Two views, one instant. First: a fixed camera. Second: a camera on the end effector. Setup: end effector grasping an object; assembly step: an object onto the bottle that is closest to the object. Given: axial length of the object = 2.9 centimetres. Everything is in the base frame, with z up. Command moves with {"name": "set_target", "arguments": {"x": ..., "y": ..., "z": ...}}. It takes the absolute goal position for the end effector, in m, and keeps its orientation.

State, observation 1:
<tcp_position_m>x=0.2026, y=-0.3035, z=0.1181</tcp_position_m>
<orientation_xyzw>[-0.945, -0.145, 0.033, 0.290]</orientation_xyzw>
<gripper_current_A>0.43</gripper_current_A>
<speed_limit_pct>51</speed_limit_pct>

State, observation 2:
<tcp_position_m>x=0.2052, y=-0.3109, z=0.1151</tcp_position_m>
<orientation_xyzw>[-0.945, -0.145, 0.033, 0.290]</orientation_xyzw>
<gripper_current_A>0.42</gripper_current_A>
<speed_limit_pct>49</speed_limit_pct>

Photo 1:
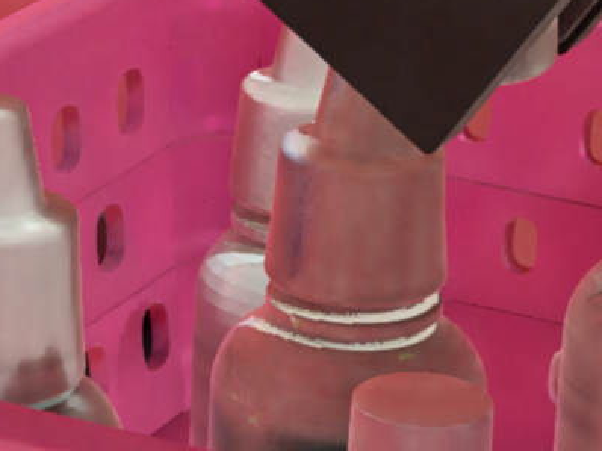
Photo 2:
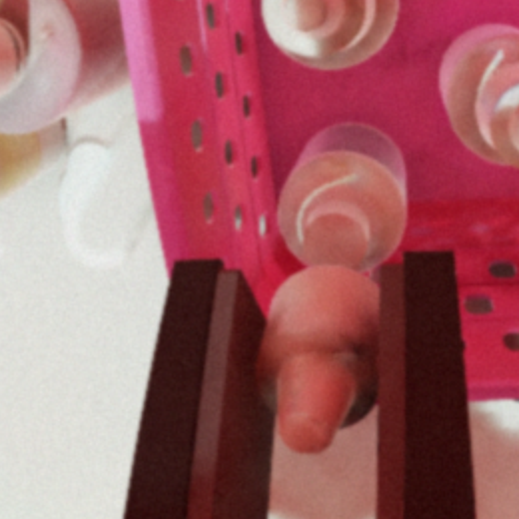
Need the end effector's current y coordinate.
-0.3109 m
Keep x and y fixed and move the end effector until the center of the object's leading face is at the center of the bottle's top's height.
{"name": "set_target", "arguments": {"x": 0.2052, "y": -0.3109, "z": 0.0813}}
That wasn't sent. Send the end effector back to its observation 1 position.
{"name": "set_target", "arguments": {"x": 0.2026, "y": -0.3035, "z": 0.1181}}
